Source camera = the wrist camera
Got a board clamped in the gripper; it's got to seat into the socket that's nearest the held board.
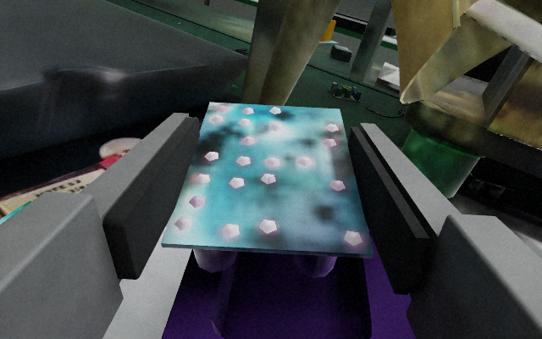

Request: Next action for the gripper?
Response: Tilt the board's back end 8 deg to the left, pivoting on its leading end. Twist it 4 deg clockwise, as seen from its back end. Shift the board 5.3 mm to the right and 13.7 mm toward the viewer. Then guide it straight in.
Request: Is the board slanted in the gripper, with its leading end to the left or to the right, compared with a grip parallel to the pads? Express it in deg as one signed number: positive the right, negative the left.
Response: 0
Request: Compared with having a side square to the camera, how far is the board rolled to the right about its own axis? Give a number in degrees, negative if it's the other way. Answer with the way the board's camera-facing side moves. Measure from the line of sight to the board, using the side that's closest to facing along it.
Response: -1
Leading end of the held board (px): [268, 201]
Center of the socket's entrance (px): [294, 244]
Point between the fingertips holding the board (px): [272, 141]
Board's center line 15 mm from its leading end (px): [270, 165]
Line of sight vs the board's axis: 40 deg
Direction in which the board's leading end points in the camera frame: [-0.04, 0.72, 0.70]
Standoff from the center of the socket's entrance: 3.2 mm
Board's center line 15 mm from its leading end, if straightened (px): [262, 164]
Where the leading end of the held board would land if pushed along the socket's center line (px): [270, 208]
